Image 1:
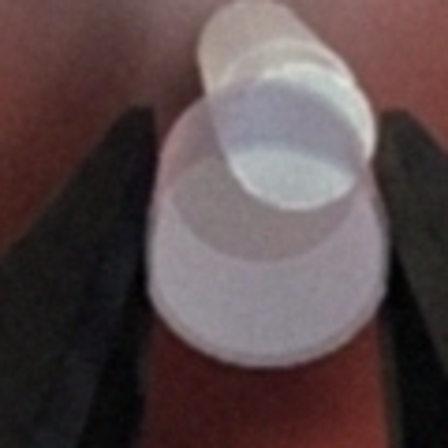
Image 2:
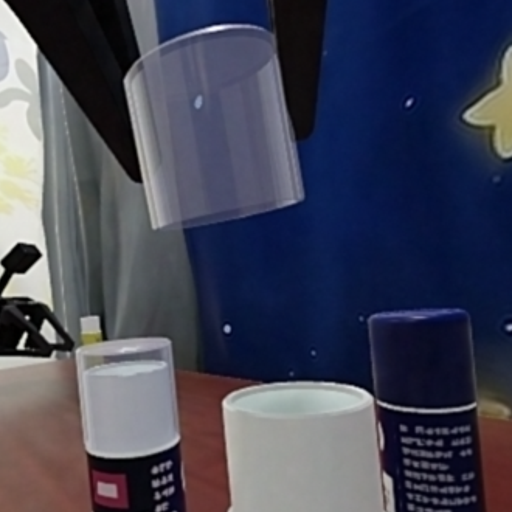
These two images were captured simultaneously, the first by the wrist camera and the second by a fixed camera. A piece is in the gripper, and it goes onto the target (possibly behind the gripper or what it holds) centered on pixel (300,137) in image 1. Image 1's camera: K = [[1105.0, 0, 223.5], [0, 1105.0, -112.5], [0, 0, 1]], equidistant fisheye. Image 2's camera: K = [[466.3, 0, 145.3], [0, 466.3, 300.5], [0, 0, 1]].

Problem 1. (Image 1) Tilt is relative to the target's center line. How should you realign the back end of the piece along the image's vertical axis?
Tilt it up
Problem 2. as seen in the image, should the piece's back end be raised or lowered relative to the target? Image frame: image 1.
it should be raised.
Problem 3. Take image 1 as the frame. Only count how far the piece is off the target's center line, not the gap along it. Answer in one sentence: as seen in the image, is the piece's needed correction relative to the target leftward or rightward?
Its needed correction is rightward.
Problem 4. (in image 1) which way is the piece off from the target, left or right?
left
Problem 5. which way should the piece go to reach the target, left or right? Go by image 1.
right
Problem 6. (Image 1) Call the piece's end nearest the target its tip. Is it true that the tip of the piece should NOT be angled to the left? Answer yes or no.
no
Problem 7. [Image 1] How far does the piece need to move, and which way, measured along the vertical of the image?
2.1 mm toward the bottom
